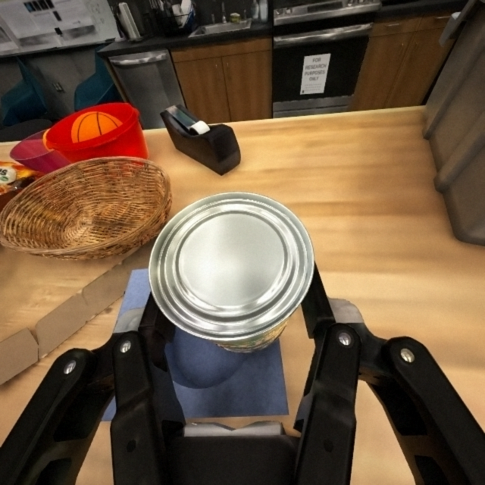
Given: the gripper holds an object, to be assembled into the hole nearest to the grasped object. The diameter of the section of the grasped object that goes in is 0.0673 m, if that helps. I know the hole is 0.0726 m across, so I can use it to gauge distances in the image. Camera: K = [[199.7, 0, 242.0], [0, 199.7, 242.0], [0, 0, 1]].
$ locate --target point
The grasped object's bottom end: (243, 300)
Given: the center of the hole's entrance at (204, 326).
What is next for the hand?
Swing the object's rear end 2° left and 3° up in the image, pivoting on its leading end. Move the object 29 mm left and 16 mm down in the image. Then slide it straight in.

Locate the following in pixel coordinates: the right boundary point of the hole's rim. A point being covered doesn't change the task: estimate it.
(254, 325)

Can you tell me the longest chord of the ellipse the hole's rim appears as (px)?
112 px

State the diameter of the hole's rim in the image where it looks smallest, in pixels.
95 px

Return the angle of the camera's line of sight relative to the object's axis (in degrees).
16°

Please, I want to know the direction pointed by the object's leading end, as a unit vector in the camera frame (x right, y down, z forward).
[0.08, 0.52, 0.85]

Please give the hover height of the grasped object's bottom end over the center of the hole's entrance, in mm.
6 mm

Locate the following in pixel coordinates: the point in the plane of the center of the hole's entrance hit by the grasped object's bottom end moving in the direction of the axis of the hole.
(244, 303)

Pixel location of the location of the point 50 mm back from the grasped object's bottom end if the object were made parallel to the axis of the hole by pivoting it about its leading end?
(232, 269)

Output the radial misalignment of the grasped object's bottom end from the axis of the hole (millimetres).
33 mm
